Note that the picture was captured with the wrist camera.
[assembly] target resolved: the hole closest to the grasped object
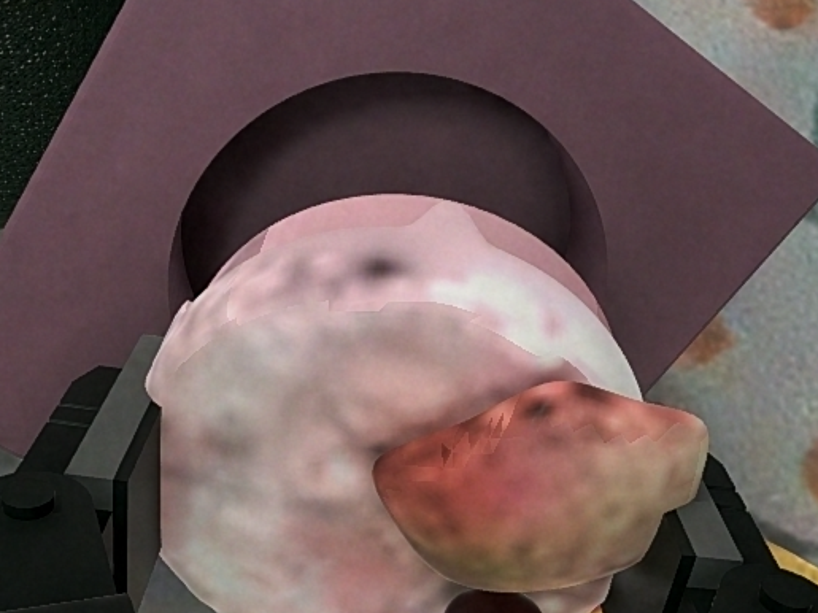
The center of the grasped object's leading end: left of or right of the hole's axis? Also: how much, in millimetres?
1.3 mm left
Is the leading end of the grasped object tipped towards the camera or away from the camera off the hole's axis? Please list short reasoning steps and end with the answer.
Leading end at [400, 383]
30 mm back along its center line: [382, 527]
If it were straight, that would be at [425, 502]
The difference has a component of 19.0 px away from the camera
At about 6.65 px/mm, that's 19.0 / 6.65 = 2.9 mm
Its tail end leans asin(2.9 / 30) = 6° that way, so its leading end points towards the camera
=> towards
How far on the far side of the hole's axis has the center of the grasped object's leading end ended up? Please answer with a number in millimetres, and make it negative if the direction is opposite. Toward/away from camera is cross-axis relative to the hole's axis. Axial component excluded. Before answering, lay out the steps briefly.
Leading end at [400, 383], hole at [390, 297]
Gap along the axis ≈ 16.7 mm
Pushed straight in, it lands at [390, 333]
Its miss has a component of 34.8 px away from the camera
Scale that way ≈ 5.72 px/mm
Offset = 34.8 / 5.72 = 6.1 mm
=> 6.1
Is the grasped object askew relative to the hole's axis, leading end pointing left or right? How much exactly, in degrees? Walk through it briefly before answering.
Leading end at [400, 383]
30 mm back along its center line: [382, 527]
If it were straight, that would be at [425, 502]
The difference has a component of 48.3 px left
At about 8.21 px/mm, that's 48.3 / 8.21 = 5.9 mm
Its tail end leans asin(5.9 / 30) = 11° that way, so its leading end points right
=> 11° right
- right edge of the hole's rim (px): [606, 249]
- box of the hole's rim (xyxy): [167, 72, 607, 480]
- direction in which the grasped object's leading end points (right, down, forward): [0.10, -0.61, 0.79]
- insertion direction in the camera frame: [-0.08, -0.50, 0.86]
